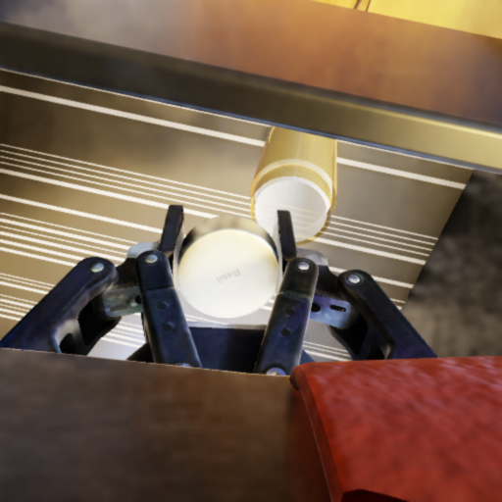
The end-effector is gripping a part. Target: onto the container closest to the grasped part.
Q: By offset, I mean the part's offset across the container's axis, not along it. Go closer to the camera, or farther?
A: Closer.
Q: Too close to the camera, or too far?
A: Too far.
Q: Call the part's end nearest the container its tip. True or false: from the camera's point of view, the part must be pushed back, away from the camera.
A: False
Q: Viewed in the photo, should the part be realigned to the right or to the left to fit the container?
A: Right
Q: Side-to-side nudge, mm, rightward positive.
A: 22.6 mm
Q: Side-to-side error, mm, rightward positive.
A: -22.6 mm
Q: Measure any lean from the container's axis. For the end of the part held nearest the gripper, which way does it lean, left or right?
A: right
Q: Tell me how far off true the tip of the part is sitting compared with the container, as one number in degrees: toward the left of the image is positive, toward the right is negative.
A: 10°
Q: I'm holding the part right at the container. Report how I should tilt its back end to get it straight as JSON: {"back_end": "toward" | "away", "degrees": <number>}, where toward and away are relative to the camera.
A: {"back_end": "away", "degrees": 12}
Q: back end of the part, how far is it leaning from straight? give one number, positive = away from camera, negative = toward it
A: -12°
